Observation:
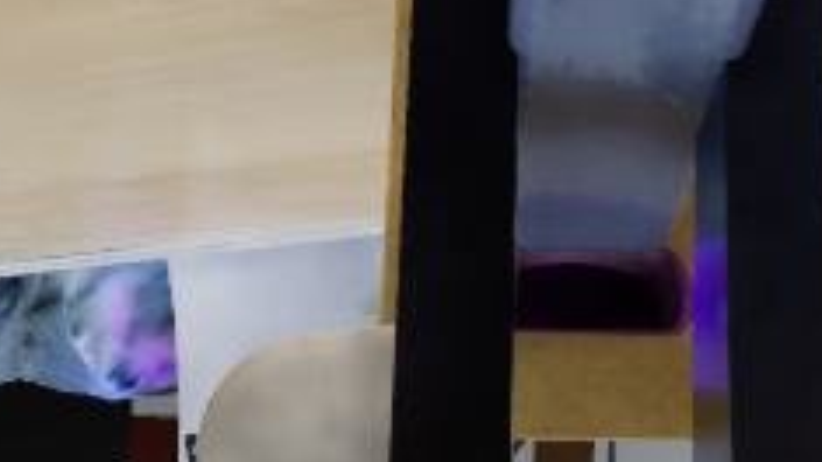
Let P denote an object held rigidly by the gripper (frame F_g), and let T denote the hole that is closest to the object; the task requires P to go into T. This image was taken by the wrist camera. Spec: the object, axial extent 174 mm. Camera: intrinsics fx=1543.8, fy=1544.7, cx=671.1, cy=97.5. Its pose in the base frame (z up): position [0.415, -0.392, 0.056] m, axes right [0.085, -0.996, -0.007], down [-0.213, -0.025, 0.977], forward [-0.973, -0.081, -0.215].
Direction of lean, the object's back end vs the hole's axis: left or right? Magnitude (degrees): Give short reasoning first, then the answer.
Leading end at (580, 241)
50 mm back along its center line: (607, 104)
If it were straight, that would be at (597, 163)
The difference has a component of 9.6 px right
At about 12.58 px/mm, that's 9.6 / 12.58 = 0.8 mm
Its back end leans asin(0.8 / 50) = 1° that way, so its leading end points left
Answer: Right, 1°
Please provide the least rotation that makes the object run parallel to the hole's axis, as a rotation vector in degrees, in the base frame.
[0, -5, 1]
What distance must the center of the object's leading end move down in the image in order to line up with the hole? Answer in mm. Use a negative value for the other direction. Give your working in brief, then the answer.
Leading end at (580, 241), hole at (576, 279)
Gap along the axis ≈ 1.6 mm
Pushed straight in, it lands at (579, 242)
Its miss has a component of 37.1 px up in the image
Scale that way ≈ 8.98 px/mm
Offset = 37.1 / 8.98 = 4.1 mm
Answer: 4.1
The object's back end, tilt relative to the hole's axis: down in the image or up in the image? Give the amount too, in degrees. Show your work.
Leading end at (580, 241)
50 mm back along its center line: (607, 104)
If it were straight, that would be at (597, 163)
The difference has a component of 59.1 px up in the image
At about 12.36 px/mm, that's 59.1 / 12.36 = 4.8 mm
Its back end leans asin(4.8 / 50) = 6° that way, so its leading end points down in the image
Answer: Up, 6°
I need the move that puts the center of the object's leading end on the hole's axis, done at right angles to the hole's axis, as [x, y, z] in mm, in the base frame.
[0.0, 0.3, 4.1]
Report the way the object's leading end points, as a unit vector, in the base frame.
[-1.00, 0.01, 0.10]
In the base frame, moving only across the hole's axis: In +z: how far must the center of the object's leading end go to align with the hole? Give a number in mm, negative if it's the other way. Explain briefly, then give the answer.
Move right ≈ -0.4 mm, along [0.00, -1.00, -0.01]
Move down in the image ≈ 4.1 mm, along [0.00, -0.01, 1.00]
z: -0.4 × -0.01 + 4.1 × 1.0 = 4.1 mm
Answer: 4.1
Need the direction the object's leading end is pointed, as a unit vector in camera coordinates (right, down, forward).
[-0.10, 0.31, 0.95]
